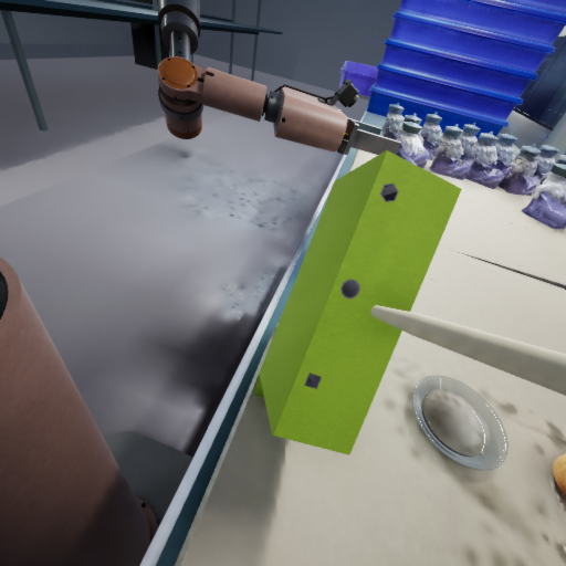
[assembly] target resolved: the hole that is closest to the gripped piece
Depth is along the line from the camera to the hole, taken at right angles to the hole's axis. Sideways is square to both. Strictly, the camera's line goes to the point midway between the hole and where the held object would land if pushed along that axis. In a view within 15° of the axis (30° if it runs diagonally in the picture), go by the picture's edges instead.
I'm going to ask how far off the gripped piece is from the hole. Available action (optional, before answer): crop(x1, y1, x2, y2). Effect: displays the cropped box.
crop(320, 250, 440, 370)
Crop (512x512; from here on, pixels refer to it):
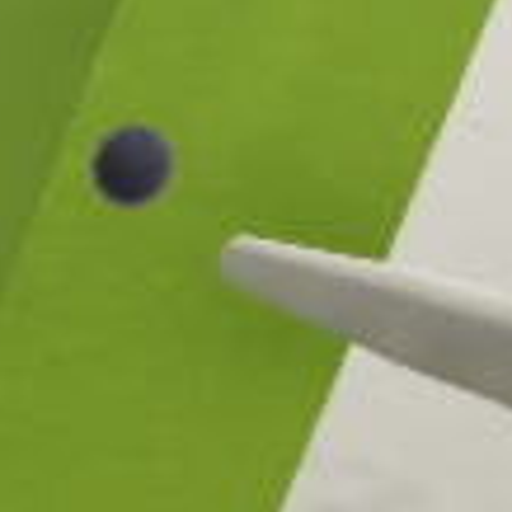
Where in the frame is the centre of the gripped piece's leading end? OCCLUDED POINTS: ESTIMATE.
(238, 260)
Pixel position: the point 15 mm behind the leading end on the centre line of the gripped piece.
(382, 308)
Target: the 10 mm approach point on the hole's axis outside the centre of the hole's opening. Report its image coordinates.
(188, 188)
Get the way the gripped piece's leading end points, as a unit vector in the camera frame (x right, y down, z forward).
[-0.19, -0.07, 0.98]
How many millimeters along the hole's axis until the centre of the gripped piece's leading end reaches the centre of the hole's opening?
18 mm
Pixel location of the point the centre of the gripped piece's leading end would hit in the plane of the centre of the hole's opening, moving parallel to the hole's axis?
(130, 209)
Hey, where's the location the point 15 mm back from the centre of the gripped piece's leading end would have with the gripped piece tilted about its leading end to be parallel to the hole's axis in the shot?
(375, 326)
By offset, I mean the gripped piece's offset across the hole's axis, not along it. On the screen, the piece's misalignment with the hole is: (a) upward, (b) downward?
(b) downward
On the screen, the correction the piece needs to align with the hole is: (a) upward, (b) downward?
(a) upward
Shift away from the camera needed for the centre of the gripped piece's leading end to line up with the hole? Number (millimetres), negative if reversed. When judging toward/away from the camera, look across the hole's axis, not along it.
-1
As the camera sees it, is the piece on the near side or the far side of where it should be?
the far side
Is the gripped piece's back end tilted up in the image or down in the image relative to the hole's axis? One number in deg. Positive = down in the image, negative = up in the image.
-4
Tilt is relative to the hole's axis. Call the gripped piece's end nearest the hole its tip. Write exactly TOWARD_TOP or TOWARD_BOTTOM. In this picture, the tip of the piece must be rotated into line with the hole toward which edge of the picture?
TOWARD_TOP
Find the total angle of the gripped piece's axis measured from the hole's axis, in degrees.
4°
